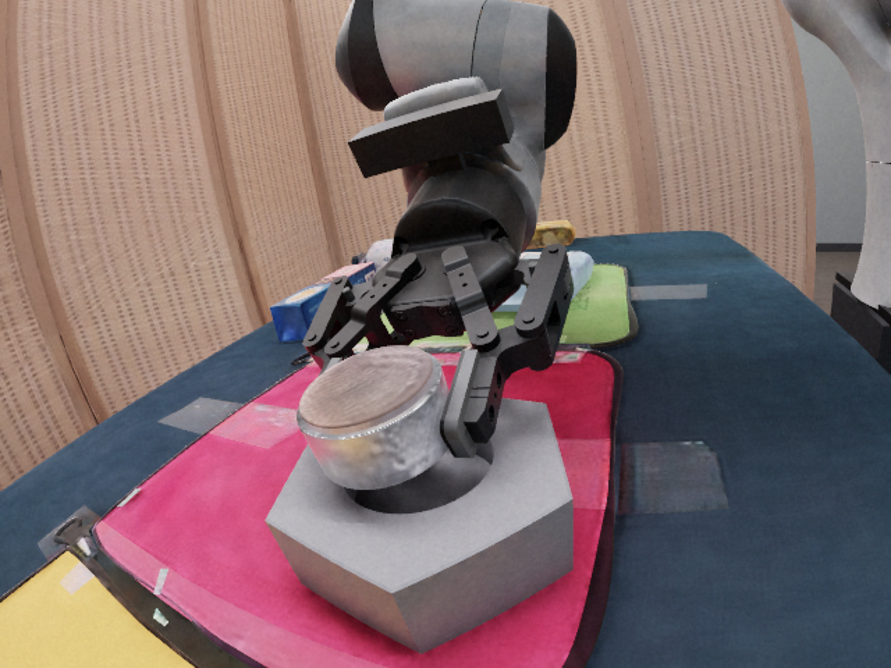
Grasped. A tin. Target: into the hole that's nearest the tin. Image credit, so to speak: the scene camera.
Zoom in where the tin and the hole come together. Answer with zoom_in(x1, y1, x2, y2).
zoom_in(240, 250, 570, 580)
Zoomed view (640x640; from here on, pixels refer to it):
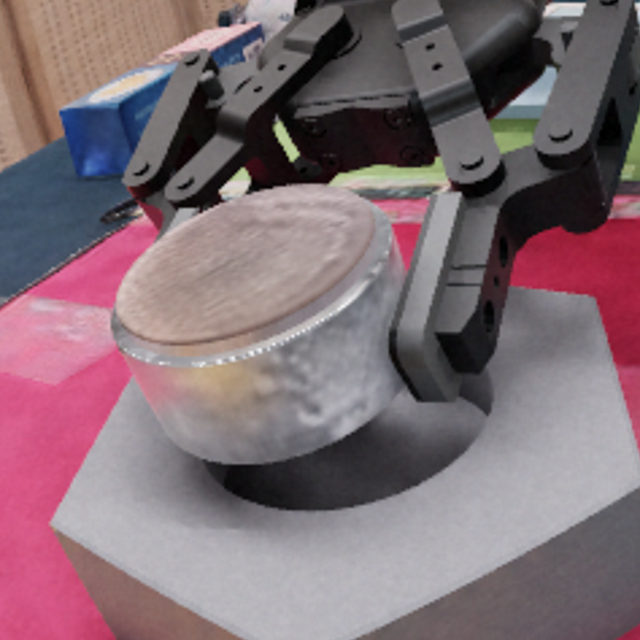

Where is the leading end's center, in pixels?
(288, 364)

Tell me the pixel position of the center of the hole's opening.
(343, 407)

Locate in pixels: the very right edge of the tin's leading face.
(420, 315)

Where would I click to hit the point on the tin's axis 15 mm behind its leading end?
(263, 307)

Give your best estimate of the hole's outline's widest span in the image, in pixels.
299

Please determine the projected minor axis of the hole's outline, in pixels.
172

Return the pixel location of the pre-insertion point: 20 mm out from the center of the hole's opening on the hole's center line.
(322, 328)

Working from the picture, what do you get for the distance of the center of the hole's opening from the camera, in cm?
18.0 cm

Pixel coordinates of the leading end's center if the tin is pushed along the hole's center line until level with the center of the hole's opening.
(302, 409)

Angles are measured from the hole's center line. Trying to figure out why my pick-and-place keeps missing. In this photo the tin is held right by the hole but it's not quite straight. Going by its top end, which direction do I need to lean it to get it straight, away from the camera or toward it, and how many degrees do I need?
Away from the camera, 4°

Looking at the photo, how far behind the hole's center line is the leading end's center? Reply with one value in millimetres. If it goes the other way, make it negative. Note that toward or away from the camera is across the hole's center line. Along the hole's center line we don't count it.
3.7

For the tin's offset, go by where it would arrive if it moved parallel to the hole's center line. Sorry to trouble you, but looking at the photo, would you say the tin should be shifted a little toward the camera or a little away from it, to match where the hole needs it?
toward

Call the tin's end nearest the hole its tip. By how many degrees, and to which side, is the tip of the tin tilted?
6° to the right
